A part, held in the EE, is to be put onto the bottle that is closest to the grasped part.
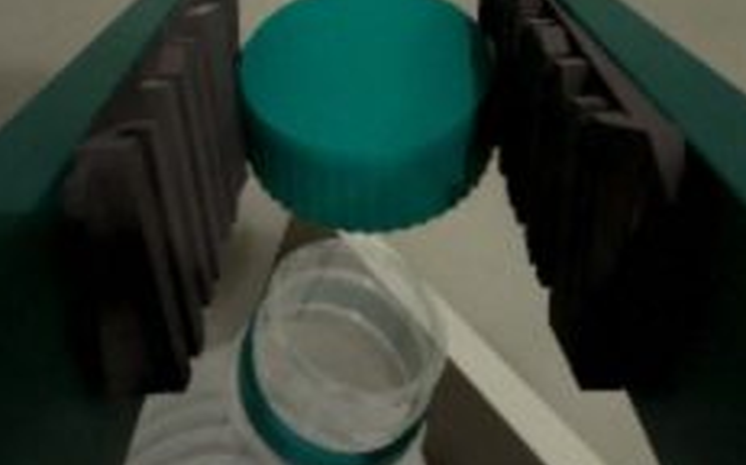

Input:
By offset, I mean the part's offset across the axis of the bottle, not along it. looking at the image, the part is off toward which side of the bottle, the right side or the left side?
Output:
the left side

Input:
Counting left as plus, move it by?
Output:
-8 mm

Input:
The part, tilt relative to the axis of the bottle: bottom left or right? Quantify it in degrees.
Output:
15 deg right

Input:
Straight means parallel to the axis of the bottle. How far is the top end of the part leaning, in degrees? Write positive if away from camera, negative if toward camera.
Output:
-20°

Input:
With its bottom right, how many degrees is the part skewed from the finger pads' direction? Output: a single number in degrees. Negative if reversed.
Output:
0

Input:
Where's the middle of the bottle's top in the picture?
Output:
[360, 308]

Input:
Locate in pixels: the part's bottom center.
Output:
[368, 123]

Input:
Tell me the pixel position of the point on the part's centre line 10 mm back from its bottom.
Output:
[365, 66]

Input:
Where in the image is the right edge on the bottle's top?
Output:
[450, 351]

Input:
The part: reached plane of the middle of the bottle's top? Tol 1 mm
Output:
no

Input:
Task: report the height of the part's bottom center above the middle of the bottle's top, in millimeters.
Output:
30

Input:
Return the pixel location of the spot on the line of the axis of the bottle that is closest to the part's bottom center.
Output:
[431, 145]

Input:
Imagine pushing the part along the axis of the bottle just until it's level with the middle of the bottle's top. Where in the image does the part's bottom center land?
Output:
[306, 289]

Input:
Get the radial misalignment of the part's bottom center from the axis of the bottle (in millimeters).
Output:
8

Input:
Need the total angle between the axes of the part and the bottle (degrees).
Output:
25
